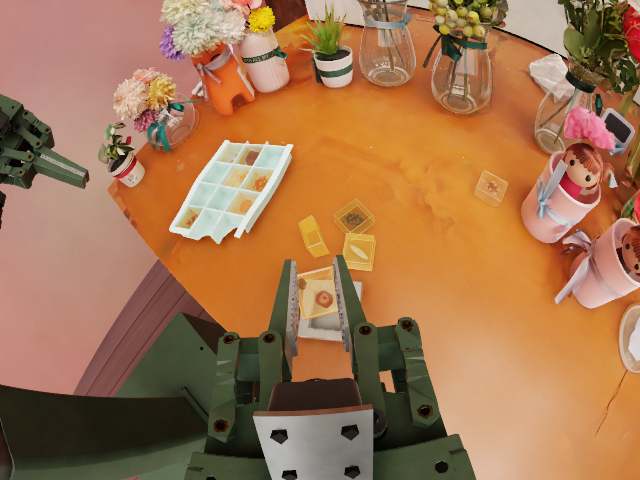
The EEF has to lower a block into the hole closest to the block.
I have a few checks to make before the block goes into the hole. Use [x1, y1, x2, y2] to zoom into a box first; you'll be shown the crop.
[260, 260, 370, 370]
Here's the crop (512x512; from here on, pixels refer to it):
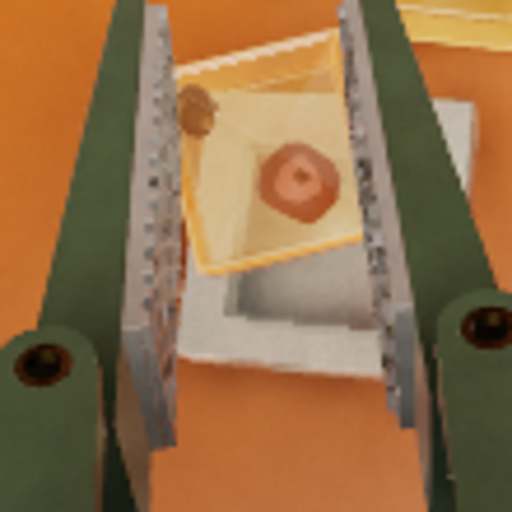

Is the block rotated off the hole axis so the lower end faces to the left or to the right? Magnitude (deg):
9° left

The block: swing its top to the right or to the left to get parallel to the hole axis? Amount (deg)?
9° left

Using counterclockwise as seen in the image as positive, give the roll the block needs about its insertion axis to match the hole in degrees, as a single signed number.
-20

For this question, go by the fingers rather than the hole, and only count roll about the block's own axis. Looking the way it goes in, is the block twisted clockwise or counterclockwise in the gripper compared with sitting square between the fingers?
It's twisted counterclockwise in the gripper.

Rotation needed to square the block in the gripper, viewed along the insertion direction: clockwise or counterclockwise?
Clockwise

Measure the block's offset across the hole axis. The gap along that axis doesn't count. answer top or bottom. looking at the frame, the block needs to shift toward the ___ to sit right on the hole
bottom

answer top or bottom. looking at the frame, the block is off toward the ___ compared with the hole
top
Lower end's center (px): [273, 169]
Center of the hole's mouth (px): [316, 234]
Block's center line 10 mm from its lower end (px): [271, 155]
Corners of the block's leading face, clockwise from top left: [167, 101], [335, 60], [383, 238], [209, 281]
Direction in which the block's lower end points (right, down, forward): [0.04, 0.40, 0.92]
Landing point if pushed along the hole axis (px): [314, 215]
